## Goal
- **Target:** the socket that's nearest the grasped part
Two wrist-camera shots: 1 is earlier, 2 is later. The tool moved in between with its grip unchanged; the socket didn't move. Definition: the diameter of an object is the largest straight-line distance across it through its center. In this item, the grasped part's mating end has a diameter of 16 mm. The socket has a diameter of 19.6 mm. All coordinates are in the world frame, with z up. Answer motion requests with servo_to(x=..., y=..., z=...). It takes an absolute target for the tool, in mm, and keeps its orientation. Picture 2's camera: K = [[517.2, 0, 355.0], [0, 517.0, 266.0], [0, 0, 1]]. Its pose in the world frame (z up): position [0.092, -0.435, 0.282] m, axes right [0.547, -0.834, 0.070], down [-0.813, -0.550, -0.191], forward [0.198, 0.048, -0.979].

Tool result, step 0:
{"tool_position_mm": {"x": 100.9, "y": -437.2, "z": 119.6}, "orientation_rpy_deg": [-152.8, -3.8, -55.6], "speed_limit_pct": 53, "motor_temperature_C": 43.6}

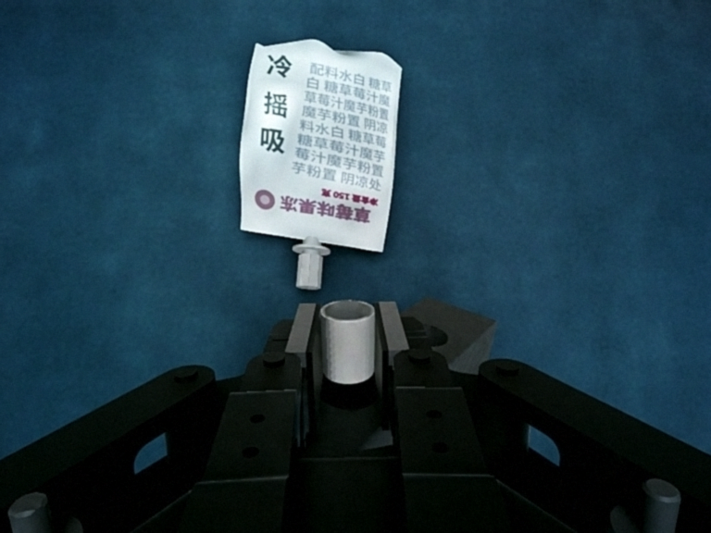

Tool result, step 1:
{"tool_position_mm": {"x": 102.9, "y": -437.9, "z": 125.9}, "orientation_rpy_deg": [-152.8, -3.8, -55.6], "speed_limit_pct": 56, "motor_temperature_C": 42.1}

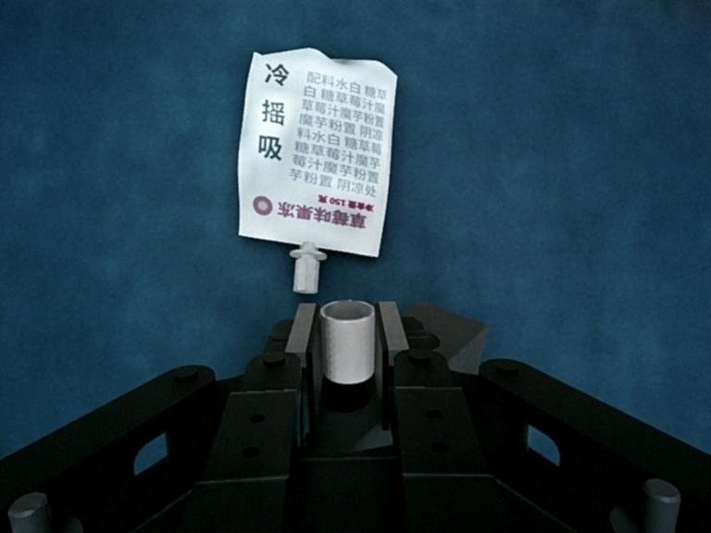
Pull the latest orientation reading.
[-152.8, -3.8, -55.6]
